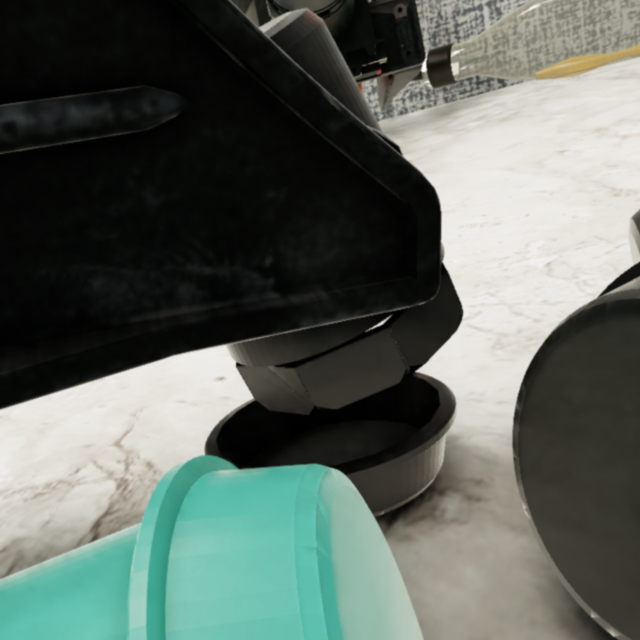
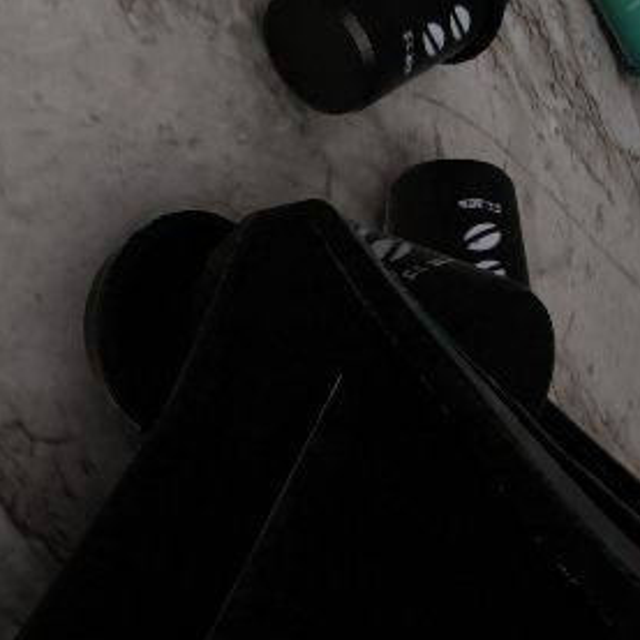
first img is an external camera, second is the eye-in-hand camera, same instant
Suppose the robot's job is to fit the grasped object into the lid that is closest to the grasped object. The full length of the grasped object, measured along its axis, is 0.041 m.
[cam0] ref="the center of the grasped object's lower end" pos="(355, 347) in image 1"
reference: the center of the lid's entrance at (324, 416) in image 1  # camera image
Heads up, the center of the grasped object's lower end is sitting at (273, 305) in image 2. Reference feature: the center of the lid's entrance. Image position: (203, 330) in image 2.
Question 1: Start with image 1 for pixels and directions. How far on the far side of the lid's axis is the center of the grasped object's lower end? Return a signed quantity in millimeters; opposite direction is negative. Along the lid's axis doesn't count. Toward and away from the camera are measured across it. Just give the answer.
-1.2
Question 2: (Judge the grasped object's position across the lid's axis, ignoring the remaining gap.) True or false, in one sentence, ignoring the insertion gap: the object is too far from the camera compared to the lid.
False, it is not too far from the camera.
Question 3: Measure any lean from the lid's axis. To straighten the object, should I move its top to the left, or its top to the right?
Top to the right
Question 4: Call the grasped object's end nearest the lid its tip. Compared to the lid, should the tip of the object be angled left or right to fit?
Left.
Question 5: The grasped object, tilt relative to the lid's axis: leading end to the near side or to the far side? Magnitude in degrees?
6° to the far side
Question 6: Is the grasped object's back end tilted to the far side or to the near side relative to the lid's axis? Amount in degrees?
6° to the near side
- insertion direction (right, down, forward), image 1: [0.27, 0.89, 0.38]
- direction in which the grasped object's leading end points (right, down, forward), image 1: [0.50, 0.77, 0.41]
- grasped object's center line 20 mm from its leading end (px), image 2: (371, 343)
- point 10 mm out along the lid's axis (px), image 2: (249, 333)
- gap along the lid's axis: 9.7 mm
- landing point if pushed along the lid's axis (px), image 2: (228, 304)
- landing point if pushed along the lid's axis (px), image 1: (368, 410)
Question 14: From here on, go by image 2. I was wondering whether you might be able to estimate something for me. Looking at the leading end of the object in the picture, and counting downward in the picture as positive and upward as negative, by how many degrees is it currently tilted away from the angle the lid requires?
-14°
